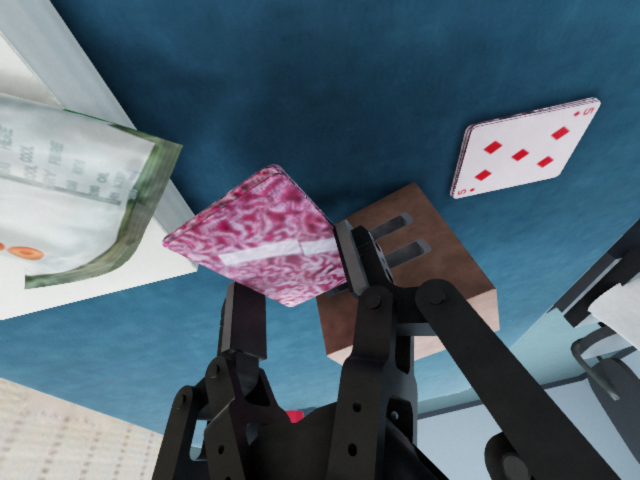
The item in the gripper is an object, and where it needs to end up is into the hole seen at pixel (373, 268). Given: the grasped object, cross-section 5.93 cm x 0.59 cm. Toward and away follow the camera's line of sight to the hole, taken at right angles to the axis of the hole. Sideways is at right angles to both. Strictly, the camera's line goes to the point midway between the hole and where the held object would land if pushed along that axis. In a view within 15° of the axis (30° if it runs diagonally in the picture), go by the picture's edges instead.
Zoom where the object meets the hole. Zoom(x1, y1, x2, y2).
zoom(130, 100, 510, 480)
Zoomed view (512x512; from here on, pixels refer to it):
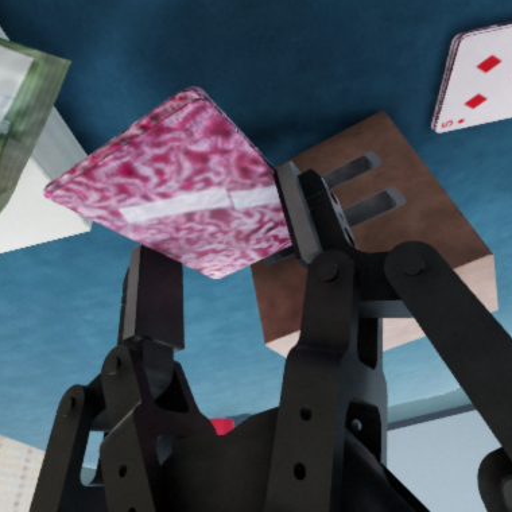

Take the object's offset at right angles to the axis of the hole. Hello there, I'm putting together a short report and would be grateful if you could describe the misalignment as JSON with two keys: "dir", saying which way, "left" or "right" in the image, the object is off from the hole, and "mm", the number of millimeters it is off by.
{"dir": "left", "mm": 28}

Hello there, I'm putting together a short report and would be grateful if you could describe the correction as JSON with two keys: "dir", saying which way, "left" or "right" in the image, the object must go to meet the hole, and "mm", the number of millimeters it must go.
{"dir": "right", "mm": 28}

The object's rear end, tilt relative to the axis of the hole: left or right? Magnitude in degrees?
5° left

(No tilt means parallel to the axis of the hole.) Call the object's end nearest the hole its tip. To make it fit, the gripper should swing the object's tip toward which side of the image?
Left

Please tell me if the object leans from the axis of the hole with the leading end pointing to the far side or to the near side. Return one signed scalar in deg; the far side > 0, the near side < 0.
5

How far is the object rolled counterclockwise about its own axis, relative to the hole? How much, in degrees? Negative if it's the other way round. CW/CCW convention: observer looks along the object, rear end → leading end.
-1

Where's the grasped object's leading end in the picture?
(267, 250)

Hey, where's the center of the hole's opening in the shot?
(328, 227)

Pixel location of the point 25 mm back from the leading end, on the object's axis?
(237, 229)

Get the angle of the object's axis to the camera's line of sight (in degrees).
36

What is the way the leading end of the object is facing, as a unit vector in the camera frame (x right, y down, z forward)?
[0.51, 0.46, 0.73]

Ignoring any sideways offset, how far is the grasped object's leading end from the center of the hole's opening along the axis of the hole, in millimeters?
14 mm

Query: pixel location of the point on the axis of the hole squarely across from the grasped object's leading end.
(317, 212)

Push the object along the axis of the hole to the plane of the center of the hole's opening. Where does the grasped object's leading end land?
(280, 263)

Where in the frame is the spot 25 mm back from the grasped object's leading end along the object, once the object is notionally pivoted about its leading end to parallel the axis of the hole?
(239, 222)
